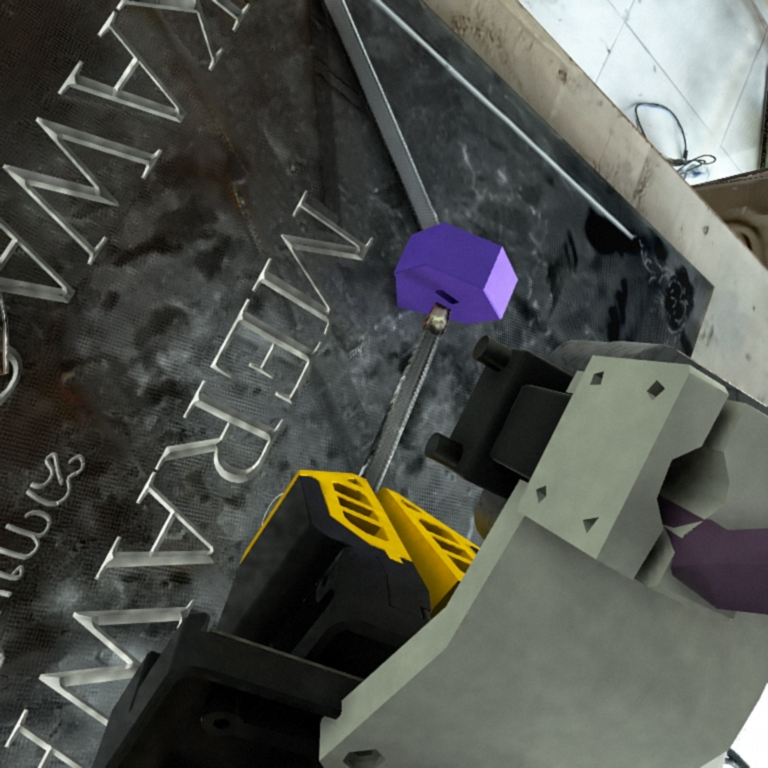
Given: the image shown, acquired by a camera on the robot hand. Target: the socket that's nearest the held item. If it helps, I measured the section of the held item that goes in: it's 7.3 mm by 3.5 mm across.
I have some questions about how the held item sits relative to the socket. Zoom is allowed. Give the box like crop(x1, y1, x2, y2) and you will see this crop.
crop(370, 260, 510, 400)
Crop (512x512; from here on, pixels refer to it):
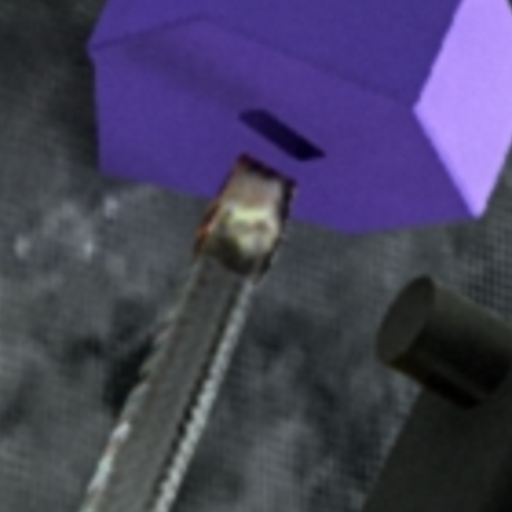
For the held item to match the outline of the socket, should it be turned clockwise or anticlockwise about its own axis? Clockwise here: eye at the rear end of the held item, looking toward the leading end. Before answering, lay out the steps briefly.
Across its leading end, its midline runs from (240, 151) to (298, 184)
Matched to the socket, that would run from (243, 150) to (295, 185)
So it's rolled about 10° anticlockwise
Answer: clockwise
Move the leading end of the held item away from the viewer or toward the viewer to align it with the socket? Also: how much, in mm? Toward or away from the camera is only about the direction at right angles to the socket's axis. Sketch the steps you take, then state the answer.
Leading end at (269, 167), socket at (280, 135)
Gap along the axis ≈ 4.6 mm
Pushed straight in, it lands at (288, 125)
Its miss has a component of 12.3 px toward the viewer
Scale that way ≈ 4.06 px/mm
Offset = 12.3 / 4.06 = 3.0 mm
Answer: away, 3.0 mm
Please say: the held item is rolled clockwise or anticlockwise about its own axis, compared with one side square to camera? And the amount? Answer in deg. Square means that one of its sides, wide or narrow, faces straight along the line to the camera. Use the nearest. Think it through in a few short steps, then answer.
Across its leading end, its midline runs from (240, 151) to (298, 184)
Square to the camera, that would run from (237, 154) to (302, 181)
So it's rolled about 19° clockwise
Answer: clockwise, 19 degrees
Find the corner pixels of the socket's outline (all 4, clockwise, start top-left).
(231, 114), (261, 107), (329, 156), (298, 162)
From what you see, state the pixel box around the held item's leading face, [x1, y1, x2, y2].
[239, 150, 299, 184]
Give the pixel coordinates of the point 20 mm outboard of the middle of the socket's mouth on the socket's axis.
(199, 318)
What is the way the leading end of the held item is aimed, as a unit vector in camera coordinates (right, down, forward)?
[0.39, -0.90, 0.21]
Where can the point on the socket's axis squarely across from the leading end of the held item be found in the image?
(261, 177)
